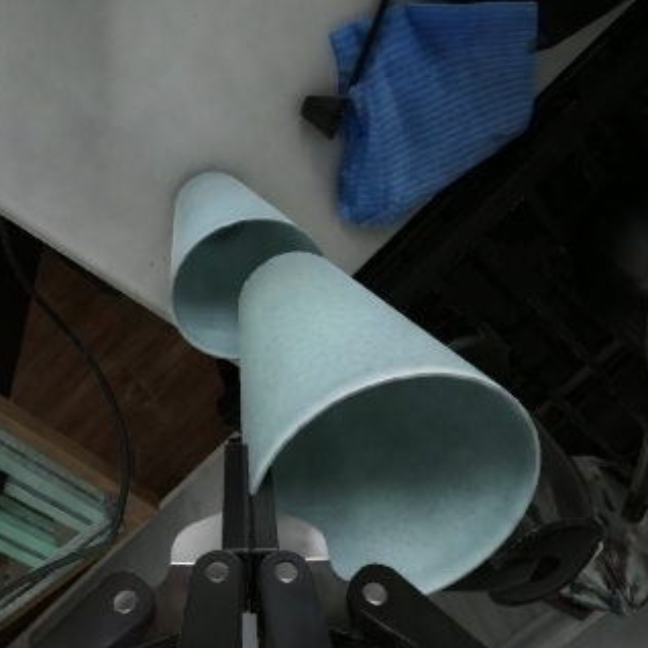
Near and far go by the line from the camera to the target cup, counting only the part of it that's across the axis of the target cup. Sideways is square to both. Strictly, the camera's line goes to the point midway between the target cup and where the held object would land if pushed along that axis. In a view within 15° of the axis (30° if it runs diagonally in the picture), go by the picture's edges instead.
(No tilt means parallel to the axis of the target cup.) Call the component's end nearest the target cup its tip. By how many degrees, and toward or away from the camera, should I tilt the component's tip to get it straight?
6 degrees, toward the camera.
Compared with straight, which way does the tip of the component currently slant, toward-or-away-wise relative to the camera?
Away from the camera
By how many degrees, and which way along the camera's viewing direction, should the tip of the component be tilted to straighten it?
6° toward the camera
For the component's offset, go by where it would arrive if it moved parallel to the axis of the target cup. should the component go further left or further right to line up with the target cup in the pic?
further left
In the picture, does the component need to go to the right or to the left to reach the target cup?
It needs to go to the left.
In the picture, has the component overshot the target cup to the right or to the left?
It has overshot to the right.
